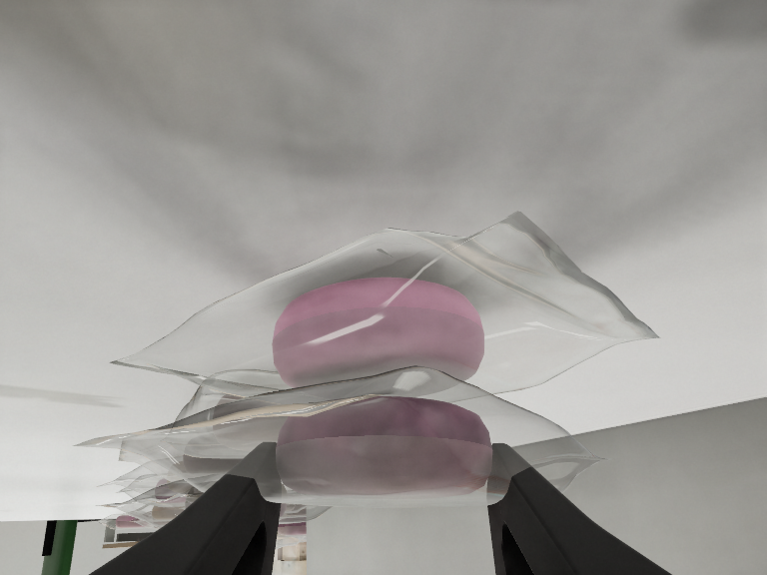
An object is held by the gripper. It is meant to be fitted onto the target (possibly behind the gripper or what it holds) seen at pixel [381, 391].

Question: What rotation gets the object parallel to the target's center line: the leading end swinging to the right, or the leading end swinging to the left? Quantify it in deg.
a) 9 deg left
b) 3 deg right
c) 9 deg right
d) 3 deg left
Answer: d
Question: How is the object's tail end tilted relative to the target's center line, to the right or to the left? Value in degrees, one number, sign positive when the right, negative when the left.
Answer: -3
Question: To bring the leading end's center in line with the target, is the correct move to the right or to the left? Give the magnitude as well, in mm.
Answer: Left, 0.6 mm
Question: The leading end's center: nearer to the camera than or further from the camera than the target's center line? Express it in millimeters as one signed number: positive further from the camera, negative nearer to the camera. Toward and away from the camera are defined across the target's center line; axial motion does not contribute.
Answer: 6.6
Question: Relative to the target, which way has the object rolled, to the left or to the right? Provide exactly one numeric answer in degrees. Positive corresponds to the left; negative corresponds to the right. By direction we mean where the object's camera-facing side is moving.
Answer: -2
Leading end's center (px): (385, 405)
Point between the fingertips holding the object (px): (384, 467)
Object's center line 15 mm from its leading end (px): (385, 484)
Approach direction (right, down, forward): [-0.05, -0.92, 0.40]
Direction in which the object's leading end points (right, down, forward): [0.00, -0.92, 0.40]
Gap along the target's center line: 1.3 mm
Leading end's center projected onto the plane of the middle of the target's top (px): (385, 399)
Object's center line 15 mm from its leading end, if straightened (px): (389, 484)
